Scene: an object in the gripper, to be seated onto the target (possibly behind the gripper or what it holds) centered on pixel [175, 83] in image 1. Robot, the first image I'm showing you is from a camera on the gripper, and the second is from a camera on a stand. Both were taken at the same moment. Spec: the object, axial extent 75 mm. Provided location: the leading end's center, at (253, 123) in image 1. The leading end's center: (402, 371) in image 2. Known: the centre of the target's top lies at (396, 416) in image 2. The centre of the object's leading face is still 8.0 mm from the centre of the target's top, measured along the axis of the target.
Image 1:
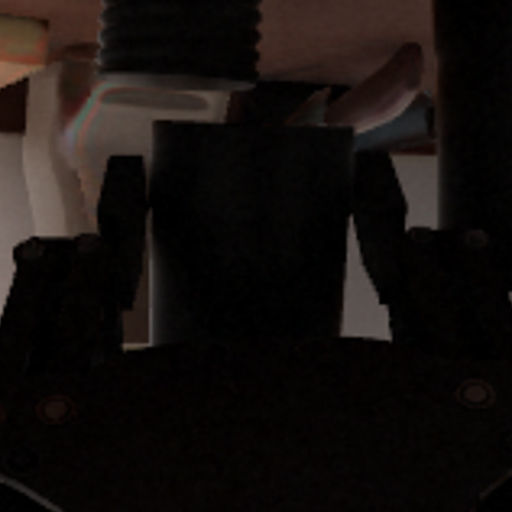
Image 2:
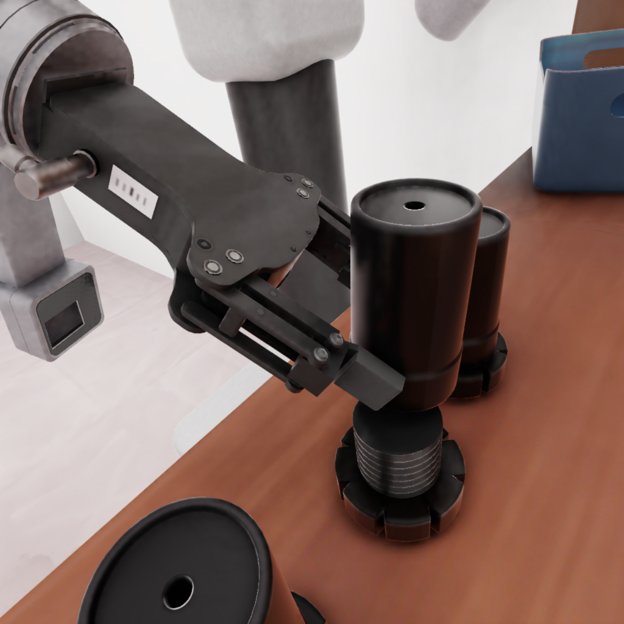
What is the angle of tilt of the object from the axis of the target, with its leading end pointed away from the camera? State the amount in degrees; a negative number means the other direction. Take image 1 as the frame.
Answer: -3
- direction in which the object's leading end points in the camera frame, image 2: [0.08, 0.79, 0.60]
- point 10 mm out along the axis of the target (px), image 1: (172, 129)
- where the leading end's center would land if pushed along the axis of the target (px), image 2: (402, 384)
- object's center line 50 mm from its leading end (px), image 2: (409, 268)
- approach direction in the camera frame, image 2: [0.14, 0.80, 0.59]
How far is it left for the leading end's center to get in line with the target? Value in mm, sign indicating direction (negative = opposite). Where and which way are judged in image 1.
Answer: +17.1
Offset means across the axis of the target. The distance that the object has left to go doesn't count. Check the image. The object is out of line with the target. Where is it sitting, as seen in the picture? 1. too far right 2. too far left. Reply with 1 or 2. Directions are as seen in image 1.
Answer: 1
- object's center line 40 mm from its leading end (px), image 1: (246, 306)
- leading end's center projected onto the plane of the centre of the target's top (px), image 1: (254, 86)
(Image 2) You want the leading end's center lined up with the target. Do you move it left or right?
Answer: left
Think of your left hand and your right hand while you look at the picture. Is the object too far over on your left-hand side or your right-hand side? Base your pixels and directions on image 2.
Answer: It's too far over on the right-hand side.
